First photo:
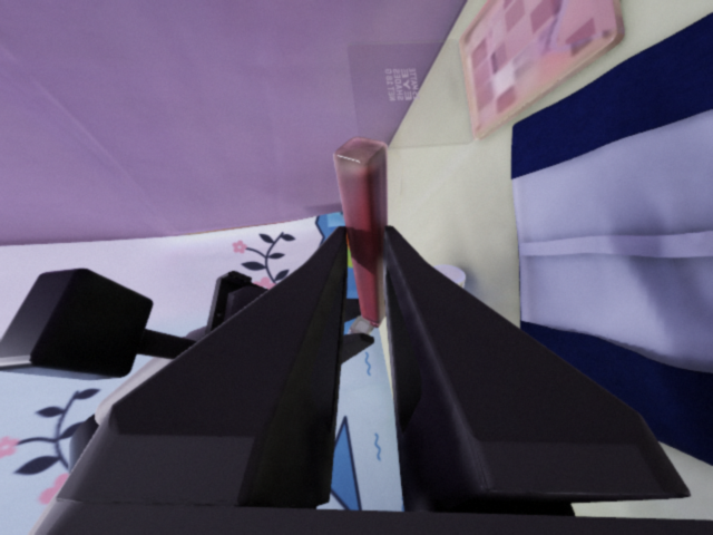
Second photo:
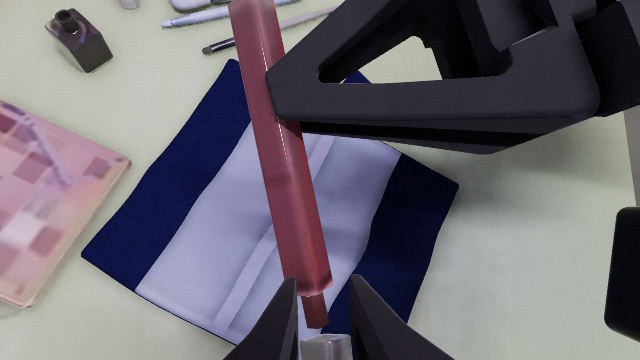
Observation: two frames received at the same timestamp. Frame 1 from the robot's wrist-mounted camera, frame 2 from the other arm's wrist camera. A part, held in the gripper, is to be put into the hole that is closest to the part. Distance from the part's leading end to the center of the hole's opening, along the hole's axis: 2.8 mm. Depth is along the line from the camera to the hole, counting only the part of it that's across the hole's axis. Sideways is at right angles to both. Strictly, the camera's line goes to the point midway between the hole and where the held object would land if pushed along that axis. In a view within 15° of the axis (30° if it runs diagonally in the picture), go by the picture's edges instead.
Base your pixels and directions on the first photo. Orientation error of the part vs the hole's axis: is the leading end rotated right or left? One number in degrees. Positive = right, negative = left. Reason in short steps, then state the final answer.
Leading end at (375, 322)
50 mm back along its center line: (370, 271)
If it were straight, that would be at (399, 282)
The difference has a component of 30.9 px left
At about 2.31 px/mm, that's 30.9 / 2.31 = 13.4 mm
Its tail end leans asin(13.4 / 50) = 16° that way, so its leading end points right
So: 16

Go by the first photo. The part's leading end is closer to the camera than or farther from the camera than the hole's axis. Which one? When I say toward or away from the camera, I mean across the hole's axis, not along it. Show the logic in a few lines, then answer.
The first photo: leading end at (375, 322), hole at (362, 327)
The second photo: leading end at (318, 324), hole at (325, 337)
Let g be the gap along the axis, d the offset away from the first photo's camera, and s the offset to the right in the first photo
s ≈ 5.6 mm
In the first photo it looks 6.2 mm out along the axis: 0.36 g + 0.93 d - 0.05 s = 6.2
In the second photo it looks 3.8 mm out along the axis: 0.99 g + 0.07 d + 0.12 s = 3.8
Solving: g = 2.7 mm, d = 5.9 mm
So: farther
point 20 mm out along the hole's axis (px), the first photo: (368, 314)
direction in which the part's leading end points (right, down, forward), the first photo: [0.10, 0.62, 0.78]
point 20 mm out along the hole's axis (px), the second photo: (320, 267)
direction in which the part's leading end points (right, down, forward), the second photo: [0.20, 0.98, -0.02]
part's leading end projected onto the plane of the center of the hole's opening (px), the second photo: (318, 333)
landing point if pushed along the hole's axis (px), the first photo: (374, 324)

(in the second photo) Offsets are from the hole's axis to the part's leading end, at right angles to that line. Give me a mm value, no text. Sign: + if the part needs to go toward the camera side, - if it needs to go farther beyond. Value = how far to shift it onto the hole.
7.9

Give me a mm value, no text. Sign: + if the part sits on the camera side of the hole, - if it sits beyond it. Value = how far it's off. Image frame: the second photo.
-7.9

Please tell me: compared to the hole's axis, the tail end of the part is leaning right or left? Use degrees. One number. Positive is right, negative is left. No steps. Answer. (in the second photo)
-7

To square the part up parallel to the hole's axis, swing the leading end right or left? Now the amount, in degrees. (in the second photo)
left, 7 deg
